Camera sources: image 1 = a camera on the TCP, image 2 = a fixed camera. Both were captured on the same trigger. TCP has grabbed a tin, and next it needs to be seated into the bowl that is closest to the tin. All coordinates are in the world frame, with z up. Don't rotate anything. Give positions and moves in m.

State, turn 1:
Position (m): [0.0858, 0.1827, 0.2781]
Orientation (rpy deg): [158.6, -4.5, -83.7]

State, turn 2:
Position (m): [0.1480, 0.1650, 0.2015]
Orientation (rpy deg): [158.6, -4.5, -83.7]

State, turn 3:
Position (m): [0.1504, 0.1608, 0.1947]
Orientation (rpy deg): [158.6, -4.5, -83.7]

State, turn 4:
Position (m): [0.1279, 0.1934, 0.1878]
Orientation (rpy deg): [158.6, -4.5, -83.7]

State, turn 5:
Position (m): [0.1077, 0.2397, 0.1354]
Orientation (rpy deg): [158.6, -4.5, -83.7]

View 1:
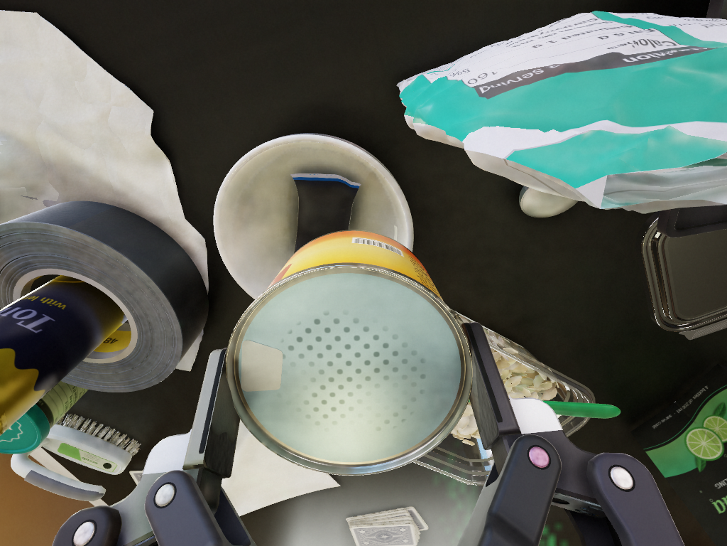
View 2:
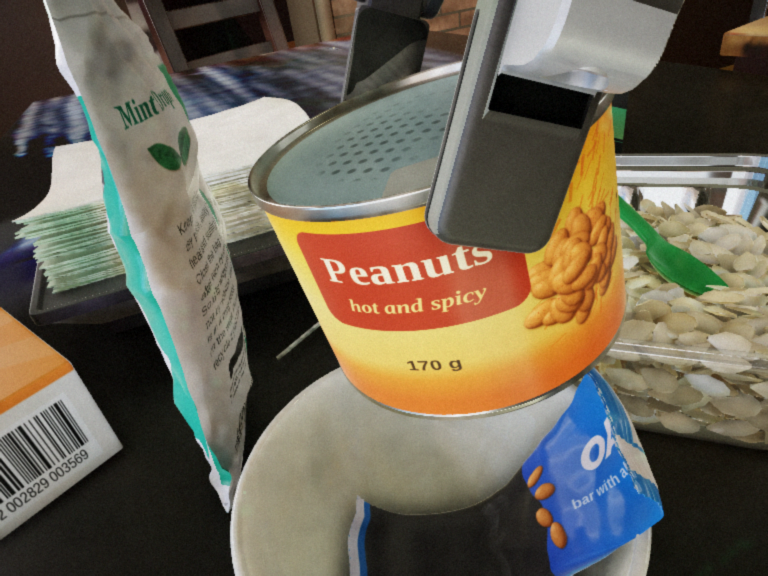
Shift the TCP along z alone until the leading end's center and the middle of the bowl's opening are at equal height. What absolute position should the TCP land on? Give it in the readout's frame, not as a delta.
[0.1077, 0.2397, 0.1002]
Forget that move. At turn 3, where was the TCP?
[0.1504, 0.1608, 0.1947]
